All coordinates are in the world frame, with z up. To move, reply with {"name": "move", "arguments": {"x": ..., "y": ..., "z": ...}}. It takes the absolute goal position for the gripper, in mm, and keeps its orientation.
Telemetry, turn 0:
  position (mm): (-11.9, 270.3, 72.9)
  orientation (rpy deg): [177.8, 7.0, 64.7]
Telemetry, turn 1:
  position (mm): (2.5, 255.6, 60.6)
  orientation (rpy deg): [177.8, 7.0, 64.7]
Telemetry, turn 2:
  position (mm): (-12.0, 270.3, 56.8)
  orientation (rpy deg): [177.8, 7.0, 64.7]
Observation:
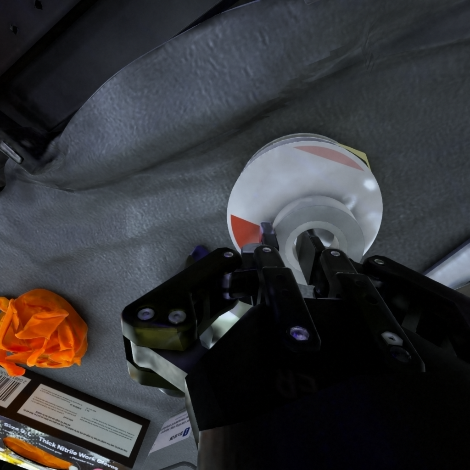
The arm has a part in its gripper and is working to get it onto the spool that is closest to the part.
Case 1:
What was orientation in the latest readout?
[177.8, 7.0, 64.7]

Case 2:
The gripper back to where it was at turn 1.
{"name": "move", "arguments": {"x": 2.5, "y": 255.6, "z": 60.6}}

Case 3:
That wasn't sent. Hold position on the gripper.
{"name": "move", "arguments": {"x": -12.0, "y": 270.3, "z": 56.8}}
